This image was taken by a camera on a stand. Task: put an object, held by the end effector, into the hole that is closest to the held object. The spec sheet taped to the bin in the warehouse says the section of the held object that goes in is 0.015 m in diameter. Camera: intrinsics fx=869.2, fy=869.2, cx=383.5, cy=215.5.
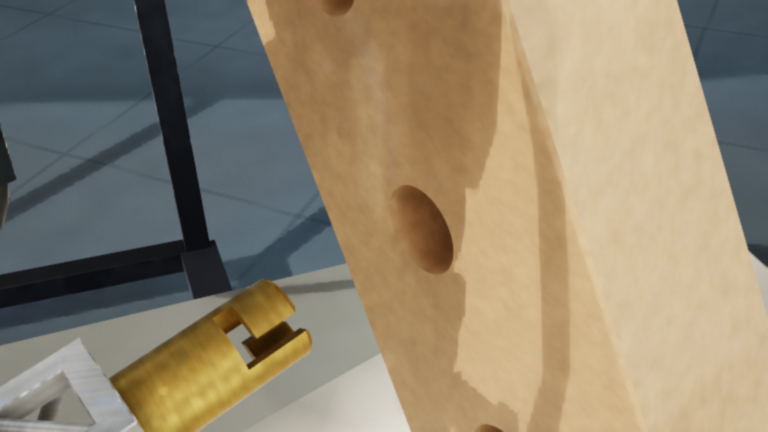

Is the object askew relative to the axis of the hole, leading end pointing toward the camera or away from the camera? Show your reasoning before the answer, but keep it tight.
If it were straight, the object would be seen about 69° from end-on
It's seen about 77° from end-on
Its rear end leans 77 - 69 = 8° away from the camera, so its leading end points toward the camera
So: Toward
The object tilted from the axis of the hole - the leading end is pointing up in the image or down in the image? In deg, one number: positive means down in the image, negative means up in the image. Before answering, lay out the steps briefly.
Leading end at (288, 313)
20 mm back along its center line: (187, 381)
If it were straight, that would be at (184, 369)
The difference has a component of 13.1 px down in the image
At about 6.24 px/mm, that's 13.1 / 6.24 = 2.1 mm
Its rear end leans asin(2.1 / 20) = 6° that way, so its leading end points up in the image
So: -6
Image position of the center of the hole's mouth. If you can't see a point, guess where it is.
(420, 230)
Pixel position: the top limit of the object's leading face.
(264, 276)
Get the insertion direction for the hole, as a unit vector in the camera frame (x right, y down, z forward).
[0.78, -0.39, 0.50]
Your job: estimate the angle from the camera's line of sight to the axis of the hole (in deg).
59°
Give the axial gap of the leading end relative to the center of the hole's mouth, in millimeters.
31.6 mm
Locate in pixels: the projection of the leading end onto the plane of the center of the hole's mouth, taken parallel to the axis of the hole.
(428, 239)
